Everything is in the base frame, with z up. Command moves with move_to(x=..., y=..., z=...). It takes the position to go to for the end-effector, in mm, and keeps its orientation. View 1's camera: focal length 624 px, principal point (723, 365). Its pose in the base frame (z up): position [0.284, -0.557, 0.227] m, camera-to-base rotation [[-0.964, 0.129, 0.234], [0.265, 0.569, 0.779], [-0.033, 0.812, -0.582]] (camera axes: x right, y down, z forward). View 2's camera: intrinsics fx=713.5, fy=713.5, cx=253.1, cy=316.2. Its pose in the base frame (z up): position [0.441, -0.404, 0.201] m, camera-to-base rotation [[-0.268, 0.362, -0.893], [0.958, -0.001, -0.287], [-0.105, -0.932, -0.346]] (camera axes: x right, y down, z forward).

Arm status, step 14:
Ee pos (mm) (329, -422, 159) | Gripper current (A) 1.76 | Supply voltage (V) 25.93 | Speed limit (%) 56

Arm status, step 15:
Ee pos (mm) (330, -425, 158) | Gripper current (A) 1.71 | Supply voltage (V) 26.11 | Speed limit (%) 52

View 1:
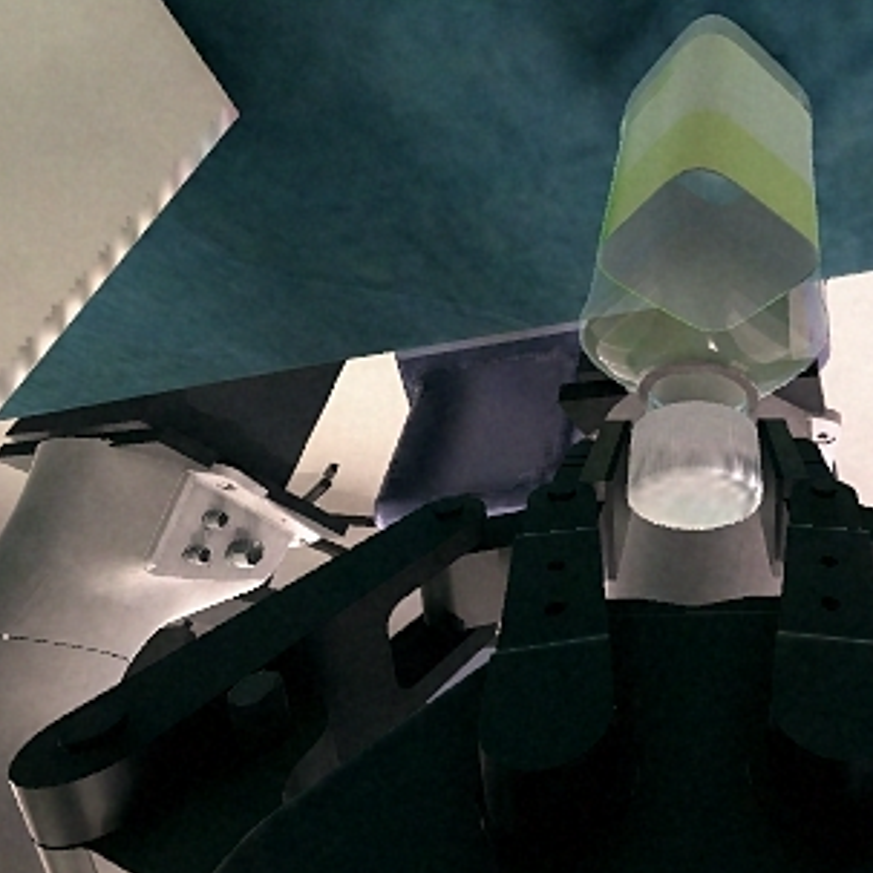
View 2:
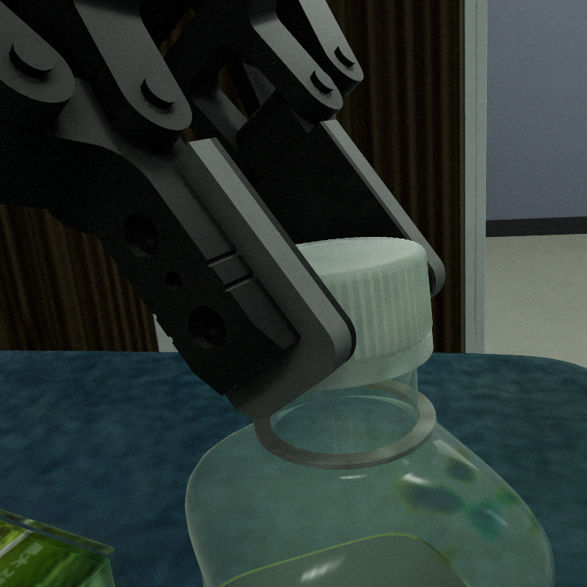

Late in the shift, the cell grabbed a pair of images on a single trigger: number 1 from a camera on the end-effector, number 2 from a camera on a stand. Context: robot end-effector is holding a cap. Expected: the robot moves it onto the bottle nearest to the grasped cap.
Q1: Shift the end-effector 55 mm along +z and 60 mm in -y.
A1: move_to(x=330, y=-485, z=213)
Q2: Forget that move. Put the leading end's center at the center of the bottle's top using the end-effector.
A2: move_to(x=330, y=-425, z=146)
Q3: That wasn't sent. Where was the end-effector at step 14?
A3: (329, -422, 159)
